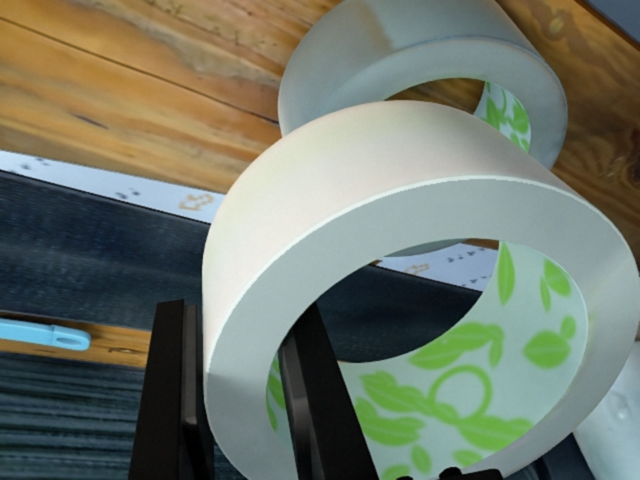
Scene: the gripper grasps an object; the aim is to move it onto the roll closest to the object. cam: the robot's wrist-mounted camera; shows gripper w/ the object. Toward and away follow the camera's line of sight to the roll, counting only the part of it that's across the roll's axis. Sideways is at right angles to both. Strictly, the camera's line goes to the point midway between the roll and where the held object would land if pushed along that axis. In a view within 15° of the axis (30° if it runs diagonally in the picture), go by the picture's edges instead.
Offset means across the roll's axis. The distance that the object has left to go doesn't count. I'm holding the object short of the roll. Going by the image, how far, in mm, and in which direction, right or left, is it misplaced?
28 mm, left

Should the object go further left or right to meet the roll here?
right

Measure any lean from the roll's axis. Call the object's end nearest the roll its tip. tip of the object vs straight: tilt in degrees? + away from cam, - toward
+15°

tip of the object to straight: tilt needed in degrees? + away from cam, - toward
-15°

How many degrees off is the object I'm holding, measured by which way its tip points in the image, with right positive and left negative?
-7°

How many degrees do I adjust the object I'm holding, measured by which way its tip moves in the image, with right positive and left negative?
7°

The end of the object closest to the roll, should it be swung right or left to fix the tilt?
It should be swung right.

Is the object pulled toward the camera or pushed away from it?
pulled
